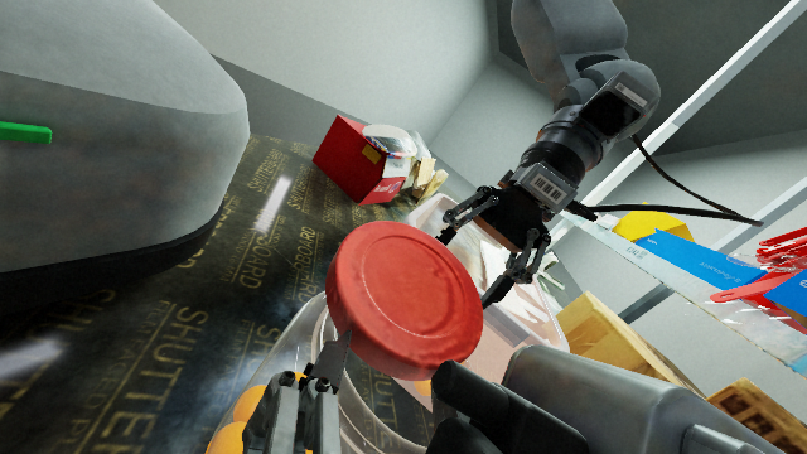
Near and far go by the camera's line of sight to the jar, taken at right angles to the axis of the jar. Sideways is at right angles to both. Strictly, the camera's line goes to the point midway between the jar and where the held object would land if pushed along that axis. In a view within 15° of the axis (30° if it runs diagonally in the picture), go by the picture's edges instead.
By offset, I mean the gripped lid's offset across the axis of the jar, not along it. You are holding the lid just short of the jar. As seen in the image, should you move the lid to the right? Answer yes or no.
Yes

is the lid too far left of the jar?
yes

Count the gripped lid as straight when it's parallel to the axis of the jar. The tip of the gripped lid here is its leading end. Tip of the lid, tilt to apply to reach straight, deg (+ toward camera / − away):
16°

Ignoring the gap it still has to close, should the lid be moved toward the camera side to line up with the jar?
Yes

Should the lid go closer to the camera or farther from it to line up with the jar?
Closer

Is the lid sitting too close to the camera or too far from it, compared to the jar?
Too far
